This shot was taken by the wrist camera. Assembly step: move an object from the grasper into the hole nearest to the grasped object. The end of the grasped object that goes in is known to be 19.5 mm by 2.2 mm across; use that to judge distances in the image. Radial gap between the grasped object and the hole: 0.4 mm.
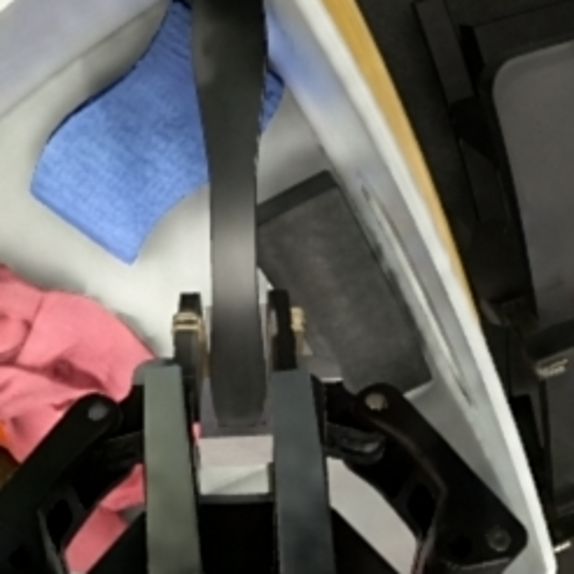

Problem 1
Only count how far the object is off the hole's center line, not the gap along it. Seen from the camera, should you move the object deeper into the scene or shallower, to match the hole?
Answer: Deeper
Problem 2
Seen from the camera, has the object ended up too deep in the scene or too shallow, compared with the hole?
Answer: Too shallow
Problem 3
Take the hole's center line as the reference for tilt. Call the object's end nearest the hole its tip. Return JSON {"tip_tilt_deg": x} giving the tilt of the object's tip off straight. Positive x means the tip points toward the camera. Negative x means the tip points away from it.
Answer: {"tip_tilt_deg": -6}
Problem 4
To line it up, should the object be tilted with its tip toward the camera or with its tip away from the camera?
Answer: Tilt it 6° with its tip toward the camera.
